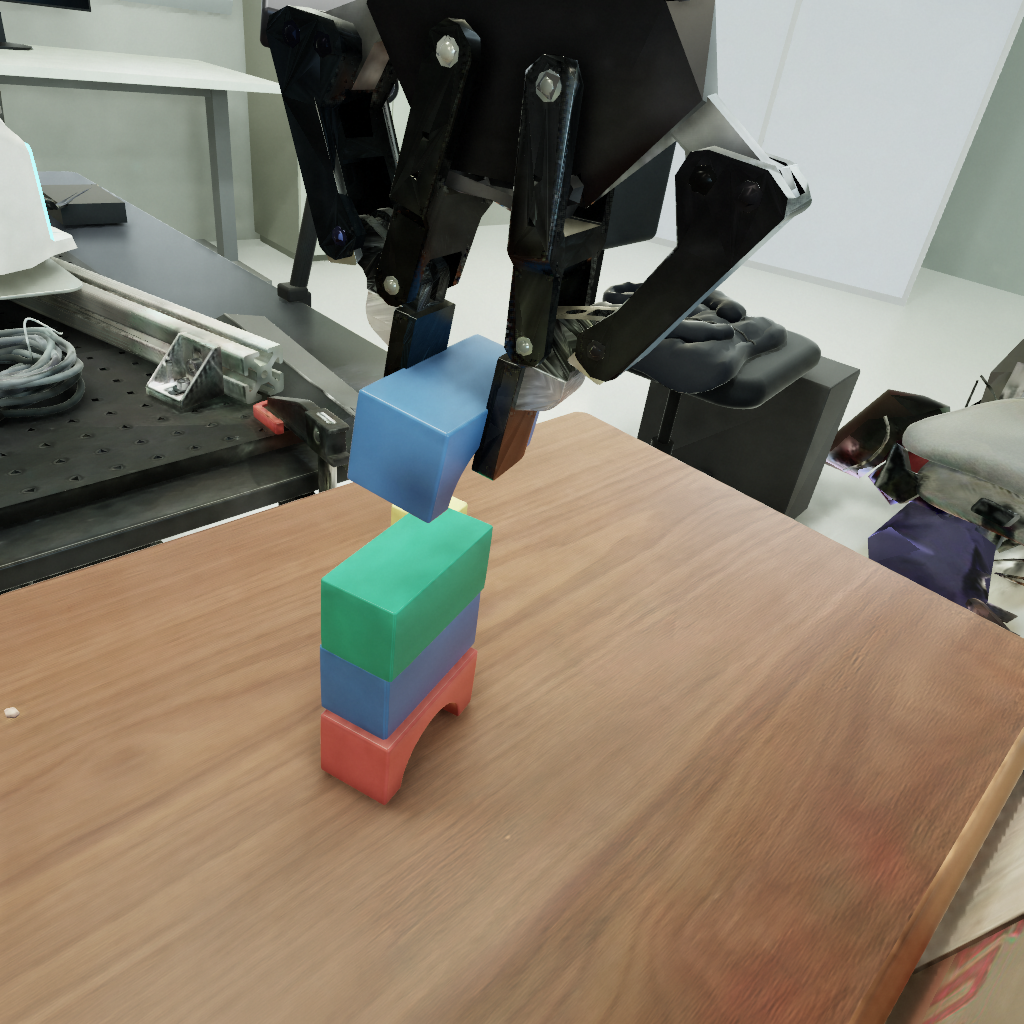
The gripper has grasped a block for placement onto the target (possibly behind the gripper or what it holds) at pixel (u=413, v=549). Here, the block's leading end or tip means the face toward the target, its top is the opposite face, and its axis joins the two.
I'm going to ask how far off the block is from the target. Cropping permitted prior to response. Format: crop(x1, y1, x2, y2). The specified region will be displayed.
crop(190, 320, 620, 750)
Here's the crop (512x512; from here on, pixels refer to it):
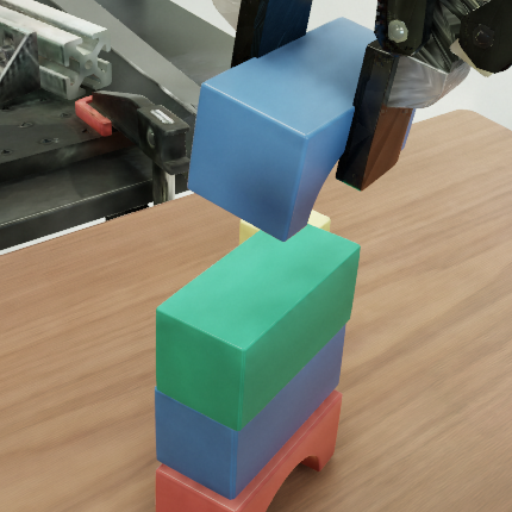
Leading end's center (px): [304, 168]
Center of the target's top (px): [265, 273]
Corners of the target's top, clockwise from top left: [152, 307], [282, 211], [363, 244], [245, 351]
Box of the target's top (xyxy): [152, 211, 363, 351]
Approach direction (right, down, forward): [-0.13, 0.84, 0.53]
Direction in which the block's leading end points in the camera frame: [-0.23, 0.78, 0.58]
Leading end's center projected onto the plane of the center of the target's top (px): [294, 269]
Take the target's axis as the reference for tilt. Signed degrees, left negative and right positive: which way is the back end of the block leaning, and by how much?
+6°
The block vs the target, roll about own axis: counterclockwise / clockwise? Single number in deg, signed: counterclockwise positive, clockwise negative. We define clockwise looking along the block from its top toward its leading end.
-1
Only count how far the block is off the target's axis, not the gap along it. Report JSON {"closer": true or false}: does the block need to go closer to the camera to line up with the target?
{"closer": true}
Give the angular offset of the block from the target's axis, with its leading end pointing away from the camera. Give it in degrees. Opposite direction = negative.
5
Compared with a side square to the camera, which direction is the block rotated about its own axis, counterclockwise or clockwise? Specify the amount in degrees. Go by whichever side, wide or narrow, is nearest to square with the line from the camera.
27° clockwise
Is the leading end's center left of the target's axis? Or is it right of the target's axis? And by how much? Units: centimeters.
0.8 cm right
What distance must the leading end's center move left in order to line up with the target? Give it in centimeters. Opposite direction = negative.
0.8
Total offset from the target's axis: 0.8 cm
